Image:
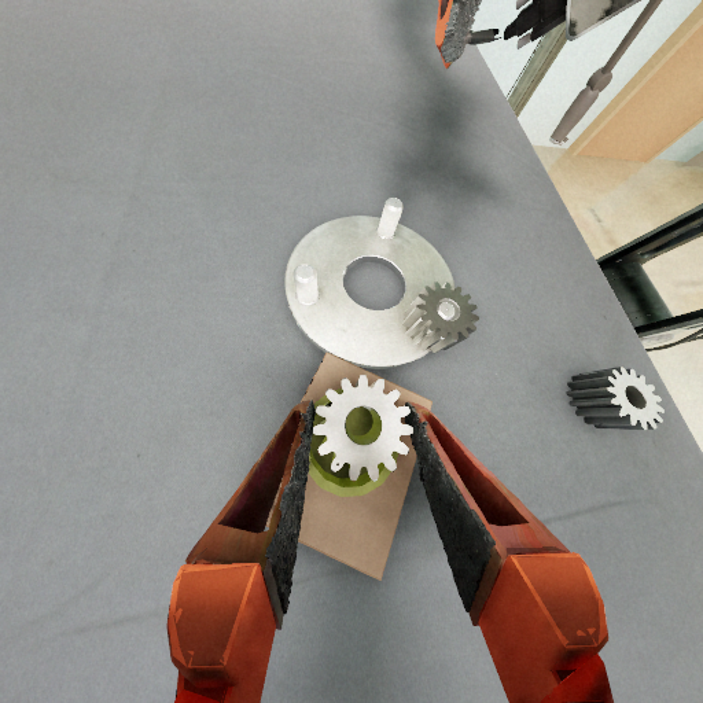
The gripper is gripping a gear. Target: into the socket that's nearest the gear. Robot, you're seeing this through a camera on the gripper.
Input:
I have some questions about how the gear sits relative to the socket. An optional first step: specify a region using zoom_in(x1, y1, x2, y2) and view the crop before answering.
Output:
zoom_in(260, 340, 470, 550)
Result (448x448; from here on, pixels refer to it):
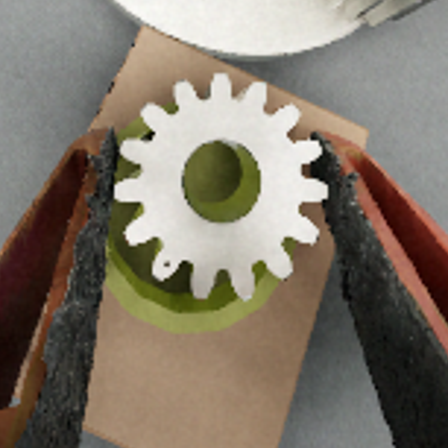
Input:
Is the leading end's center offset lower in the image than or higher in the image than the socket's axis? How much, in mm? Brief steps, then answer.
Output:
Leading end at [212, 170], socket at [196, 207]
Gap along the axis ≈ 2.8 mm
Pushed straight in, it lands at [210, 170]
Its miss has a component of 36.9 px up in the image
Scale that way ≈ 4.22 px/mm
Offset = 36.9 / 4.22 = 8.7 mm
So: Higher, 8.7 mm
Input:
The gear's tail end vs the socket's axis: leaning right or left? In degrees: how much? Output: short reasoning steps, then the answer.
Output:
Leading end at [212, 170]
20 mm back along its center line: [219, 178]
If it were straight, that would be at [227, 172]
The difference has a component of 8.5 px left
At about 4.76 px/mm, that's 8.5 / 4.76 = 1.8 mm
Its tail end leans asin(1.8 / 20) = 5° that way, so its leading end points right
So: Left, 5°
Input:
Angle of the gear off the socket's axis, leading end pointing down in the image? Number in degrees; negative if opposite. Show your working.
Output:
Leading end at [212, 170]
20 mm back along its center line: [219, 178]
If it were straight, that would be at [227, 172]
The difference has a component of 5.4 px down in the image
At about 5.12 px/mm, that's 5.4 / 5.12 = 1.1 mm
Its tail end leans asin(1.1 / 20) = 3° that way, so its leading end points up in the image
So: -3
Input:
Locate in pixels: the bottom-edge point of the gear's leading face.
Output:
[212, 264]
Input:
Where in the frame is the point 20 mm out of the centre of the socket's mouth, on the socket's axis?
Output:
[208, 217]
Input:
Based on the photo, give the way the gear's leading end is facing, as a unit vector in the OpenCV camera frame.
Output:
[-0.04, 0.26, 0.97]
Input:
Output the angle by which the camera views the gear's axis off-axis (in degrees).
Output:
6°
